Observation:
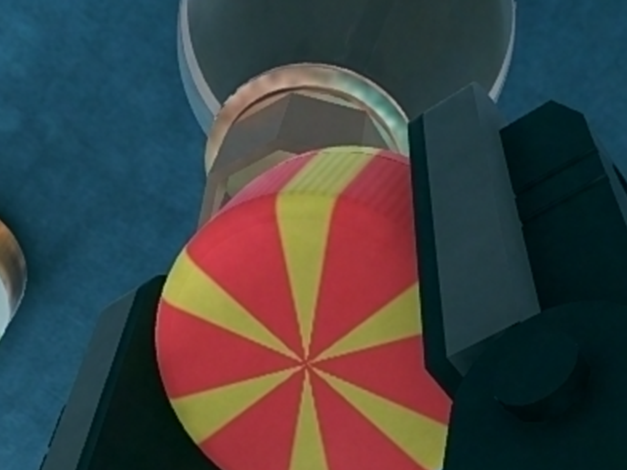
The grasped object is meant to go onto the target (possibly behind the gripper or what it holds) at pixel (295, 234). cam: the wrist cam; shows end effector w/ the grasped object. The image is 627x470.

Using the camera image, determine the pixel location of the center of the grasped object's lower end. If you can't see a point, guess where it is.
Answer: [356, 300]
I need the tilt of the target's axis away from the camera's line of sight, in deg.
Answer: 30°
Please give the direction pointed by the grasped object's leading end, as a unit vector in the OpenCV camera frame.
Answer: [0.30, -0.27, 0.91]
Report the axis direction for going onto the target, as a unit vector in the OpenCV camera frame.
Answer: [0.13, -0.52, 0.84]
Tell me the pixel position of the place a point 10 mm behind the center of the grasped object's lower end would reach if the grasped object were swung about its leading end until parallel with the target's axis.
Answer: [349, 359]
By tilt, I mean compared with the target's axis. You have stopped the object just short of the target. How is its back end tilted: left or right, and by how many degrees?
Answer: Left, 12°
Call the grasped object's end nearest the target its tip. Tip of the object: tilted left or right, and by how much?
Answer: Right by 12°
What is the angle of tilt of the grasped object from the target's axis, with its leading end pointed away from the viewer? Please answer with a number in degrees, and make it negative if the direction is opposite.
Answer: +13
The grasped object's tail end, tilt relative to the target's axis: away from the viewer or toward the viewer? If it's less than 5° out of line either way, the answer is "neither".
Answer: Toward
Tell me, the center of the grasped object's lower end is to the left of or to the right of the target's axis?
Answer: Right
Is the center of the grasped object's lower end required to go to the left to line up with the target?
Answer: Yes
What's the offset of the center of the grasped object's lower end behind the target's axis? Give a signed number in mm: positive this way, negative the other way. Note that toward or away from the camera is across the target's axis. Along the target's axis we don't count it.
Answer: -7.4
